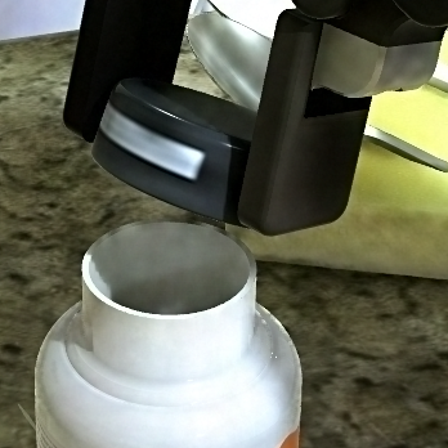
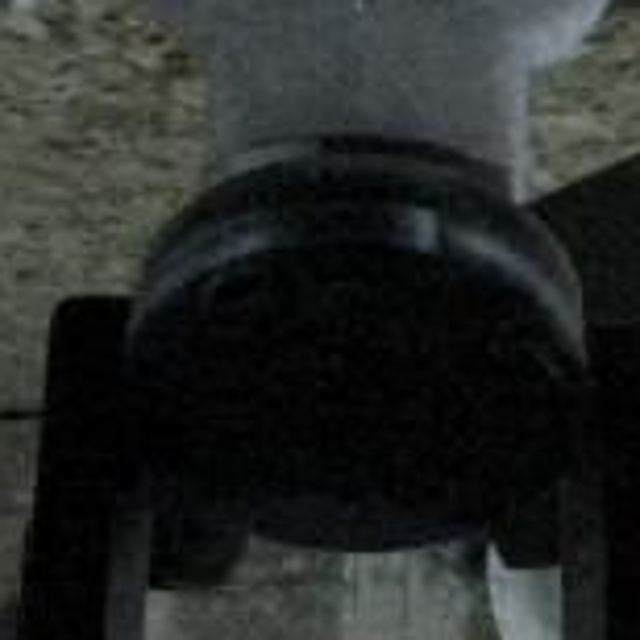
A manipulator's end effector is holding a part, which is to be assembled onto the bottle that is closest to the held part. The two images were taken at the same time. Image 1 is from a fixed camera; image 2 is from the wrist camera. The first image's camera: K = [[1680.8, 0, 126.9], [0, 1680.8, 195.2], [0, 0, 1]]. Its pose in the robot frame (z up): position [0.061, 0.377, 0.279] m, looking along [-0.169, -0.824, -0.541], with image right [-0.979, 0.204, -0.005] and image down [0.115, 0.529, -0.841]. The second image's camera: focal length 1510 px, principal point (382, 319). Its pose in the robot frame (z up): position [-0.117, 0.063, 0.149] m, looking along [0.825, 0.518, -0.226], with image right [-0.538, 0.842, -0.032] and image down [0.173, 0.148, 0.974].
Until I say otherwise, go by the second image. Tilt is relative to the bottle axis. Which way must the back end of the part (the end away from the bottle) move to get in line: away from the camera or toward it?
Away from the camera

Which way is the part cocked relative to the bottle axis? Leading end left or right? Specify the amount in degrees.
0°

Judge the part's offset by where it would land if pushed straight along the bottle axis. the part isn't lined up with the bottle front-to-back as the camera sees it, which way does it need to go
back, away from the camera
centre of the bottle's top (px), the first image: (169, 266)
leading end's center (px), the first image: (196, 189)
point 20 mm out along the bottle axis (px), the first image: (170, 172)
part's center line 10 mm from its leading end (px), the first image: (215, 137)
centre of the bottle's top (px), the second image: (362, 190)
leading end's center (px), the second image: (358, 311)
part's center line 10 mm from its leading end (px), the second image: (354, 399)
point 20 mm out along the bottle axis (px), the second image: (355, 392)
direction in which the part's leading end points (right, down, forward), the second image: [0.02, -0.77, 0.64]
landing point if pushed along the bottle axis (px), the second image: (363, 168)
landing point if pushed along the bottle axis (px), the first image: (195, 252)

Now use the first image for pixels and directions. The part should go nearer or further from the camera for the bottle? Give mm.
Nearer, 4.6 mm.

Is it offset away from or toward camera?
Away
